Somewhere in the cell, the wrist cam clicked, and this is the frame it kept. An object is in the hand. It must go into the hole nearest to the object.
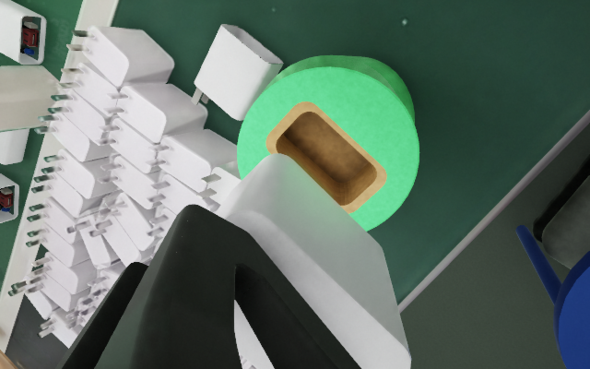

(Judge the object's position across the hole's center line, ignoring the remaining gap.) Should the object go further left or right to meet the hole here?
right

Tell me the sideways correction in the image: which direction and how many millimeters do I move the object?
Right, 6.0 mm

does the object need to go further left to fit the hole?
no

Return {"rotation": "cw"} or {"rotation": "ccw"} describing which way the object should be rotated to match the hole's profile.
{"rotation": "ccw"}

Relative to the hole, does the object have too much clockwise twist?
Yes.

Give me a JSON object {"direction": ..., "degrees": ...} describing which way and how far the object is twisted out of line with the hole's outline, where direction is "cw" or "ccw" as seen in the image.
{"direction": "cw", "degrees": 2}

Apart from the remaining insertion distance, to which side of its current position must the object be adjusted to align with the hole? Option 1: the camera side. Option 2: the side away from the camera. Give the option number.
2

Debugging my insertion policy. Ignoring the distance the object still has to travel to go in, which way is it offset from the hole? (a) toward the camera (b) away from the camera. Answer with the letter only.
a

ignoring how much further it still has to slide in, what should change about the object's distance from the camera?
make it farther

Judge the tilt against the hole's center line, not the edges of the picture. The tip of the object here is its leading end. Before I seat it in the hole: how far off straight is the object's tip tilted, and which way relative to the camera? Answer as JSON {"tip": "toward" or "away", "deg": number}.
{"tip": "away", "deg": 6}
